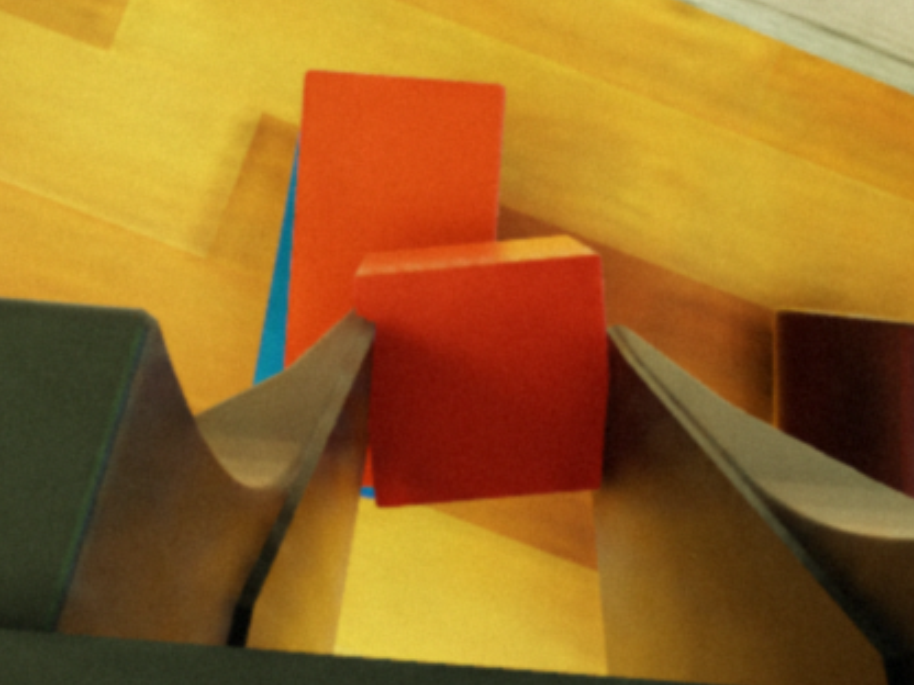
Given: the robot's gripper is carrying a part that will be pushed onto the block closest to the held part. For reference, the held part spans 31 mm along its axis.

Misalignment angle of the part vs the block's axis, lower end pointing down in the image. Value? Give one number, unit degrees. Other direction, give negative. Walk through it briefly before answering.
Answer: Lower end at (475, 342)
30 mm back along its center line: (486, 379)
If it were straight, that would be at (493, 333)
The difference has a component of 46.1 px down in the image
At about 8.54 px/mm, that's 46.1 / 8.54 = 5.4 mm
Its back end leans asin(5.4 / 30) = 10° that way, so its lower end points up in the image
Final answer: -10
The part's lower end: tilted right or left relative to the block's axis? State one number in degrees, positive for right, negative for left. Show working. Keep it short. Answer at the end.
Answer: Lower end at (475, 342)
30 mm back along its center line: (486, 379)
If it were straight, that would be at (493, 333)
The difference has a component of 6.7 px left
At about 8.53 px/mm, that's 6.7 / 8.53 = 0.8 mm
Its back end leans asin(0.8 / 30) = 2° that way, so its lower end points right
Final answer: +2
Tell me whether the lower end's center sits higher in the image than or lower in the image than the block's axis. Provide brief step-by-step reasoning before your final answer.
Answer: Lower end at (475, 342), block at (391, 280)
Gap along the axis ≈ 4.7 mm
Pushed straight on, it lands at (472, 343)
Its miss has a component of 62.6 px down in the image
Scale that way ≈ 6.89 px/mm
Offset = 62.6 / 6.89 = 9.1 mm
Final answer: lower
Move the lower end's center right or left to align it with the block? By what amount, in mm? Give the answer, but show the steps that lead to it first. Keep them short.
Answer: Lower end at (475, 342), block at (391, 280)
Gap along the axis ≈ 4.7 mm
Pushed straight on, it lands at (472, 343)
Its miss has a component of 81.3 px right
Scale that way ≈ 6.89 px/mm
Offset = 81.3 / 6.89 = 11.8 mm
Final answer: left, 11.8 mm
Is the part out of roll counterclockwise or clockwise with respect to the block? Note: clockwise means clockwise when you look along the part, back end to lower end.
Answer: counterclockwise
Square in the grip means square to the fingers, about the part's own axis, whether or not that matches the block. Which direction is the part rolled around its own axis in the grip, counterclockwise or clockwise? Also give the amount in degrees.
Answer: counterclockwise, 10°
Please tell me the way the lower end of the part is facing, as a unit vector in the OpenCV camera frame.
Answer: [0.00, -0.17, 0.99]
